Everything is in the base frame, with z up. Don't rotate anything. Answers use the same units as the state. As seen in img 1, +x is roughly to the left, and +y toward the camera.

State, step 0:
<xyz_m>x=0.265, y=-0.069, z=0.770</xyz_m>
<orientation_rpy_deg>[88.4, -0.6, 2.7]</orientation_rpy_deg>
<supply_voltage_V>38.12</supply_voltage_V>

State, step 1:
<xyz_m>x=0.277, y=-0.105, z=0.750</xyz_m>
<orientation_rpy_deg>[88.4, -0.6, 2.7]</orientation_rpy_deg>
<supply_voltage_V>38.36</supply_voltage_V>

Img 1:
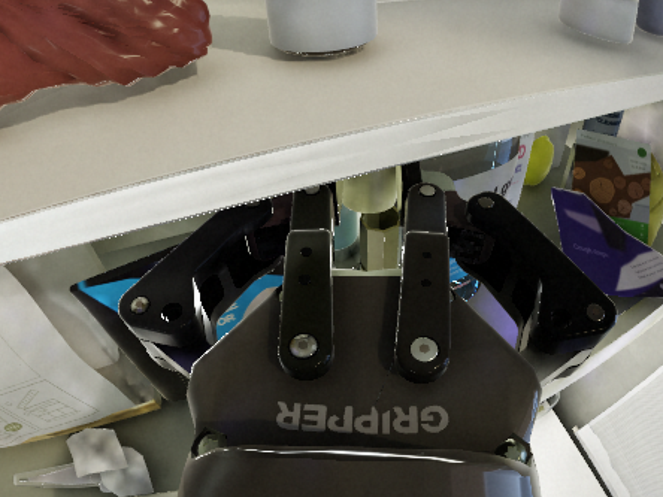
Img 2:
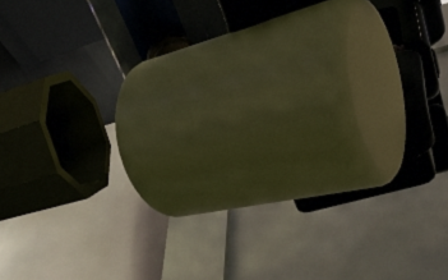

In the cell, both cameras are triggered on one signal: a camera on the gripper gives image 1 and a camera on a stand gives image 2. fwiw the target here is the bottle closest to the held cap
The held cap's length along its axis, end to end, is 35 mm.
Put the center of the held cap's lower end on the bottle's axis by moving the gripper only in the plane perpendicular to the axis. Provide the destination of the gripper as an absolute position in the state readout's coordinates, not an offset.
x=0.271, y=-0.107, z=0.750
